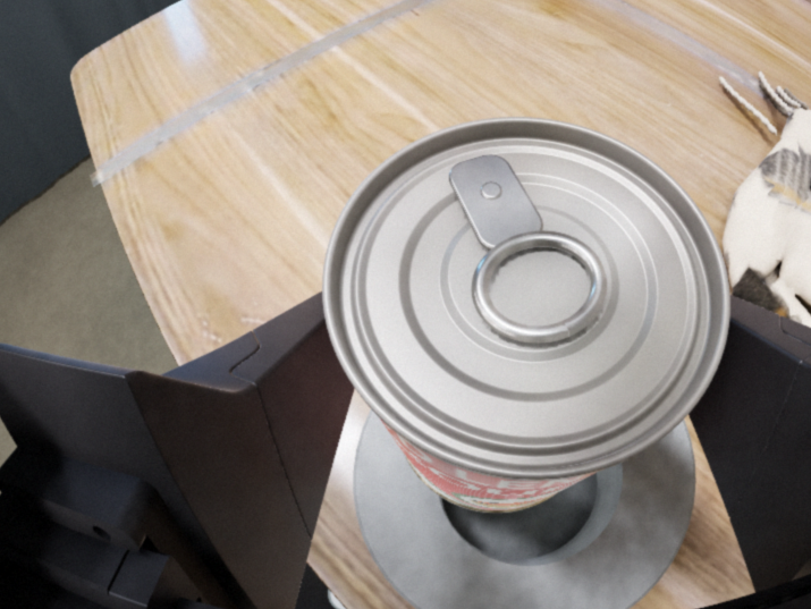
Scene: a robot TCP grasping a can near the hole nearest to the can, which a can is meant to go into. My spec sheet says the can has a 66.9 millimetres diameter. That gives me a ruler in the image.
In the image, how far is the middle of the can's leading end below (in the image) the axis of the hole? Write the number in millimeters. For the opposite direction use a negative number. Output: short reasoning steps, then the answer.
Leading end at (496, 416), hole at (531, 475)
Gap along the axis ≈ 15.7 mm
Pushed straight in, it lands at (493, 425)
Its miss has a component of 51.1 px toward the top of the picture
Scale that way ≈ 2.63 px/mm
Offset = 51.1 / 2.63 = 19.4 mm
So: -19.4
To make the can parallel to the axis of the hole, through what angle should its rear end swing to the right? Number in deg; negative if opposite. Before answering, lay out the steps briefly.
Leading end at (496, 416)
50 mm back along its center line: (508, 368)
If it were straight, that would be at (510, 372)
The difference has a component of 1.5 px to the left
At about 4.04 px/mm, that's 1.5 / 4.04 = 0.4 mm
Its rear end leans asin(0.4 / 50) = 0° that way
So: 0
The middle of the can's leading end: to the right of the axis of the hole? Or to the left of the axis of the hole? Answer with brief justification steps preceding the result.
Leading end at (496, 416), hole at (531, 475)
Gap along the axis ≈ 15.7 mm
Pushed straight in, it lands at (493, 425)
Its miss has a component of 36.8 px to the left
Scale that way ≈ 2.75 px/mm
Offset = 36.8 / 2.75 = 13.4 mm
So: left
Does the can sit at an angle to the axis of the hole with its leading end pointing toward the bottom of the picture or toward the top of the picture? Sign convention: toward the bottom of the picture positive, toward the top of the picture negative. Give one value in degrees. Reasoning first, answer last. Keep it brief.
Leading end at (496, 416)
50 mm back along its center line: (508, 368)
If it were straight, that would be at (510, 372)
The difference has a component of 3.6 px toward the top of the picture
At about 3.8 px/mm, that's 3.6 / 3.8 = 0.9 mm
Its rear end leans asin(0.9 / 50) = 1° that way, so its leading end points toward the bottom of the picture
So: +1
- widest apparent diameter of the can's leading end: 196 px
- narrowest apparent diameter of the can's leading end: 184 px
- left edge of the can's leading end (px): (397, 414)
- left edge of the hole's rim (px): (436, 476)
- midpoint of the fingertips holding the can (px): (503, 298)
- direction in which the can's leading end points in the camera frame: [0.00, 0.61, 0.80]
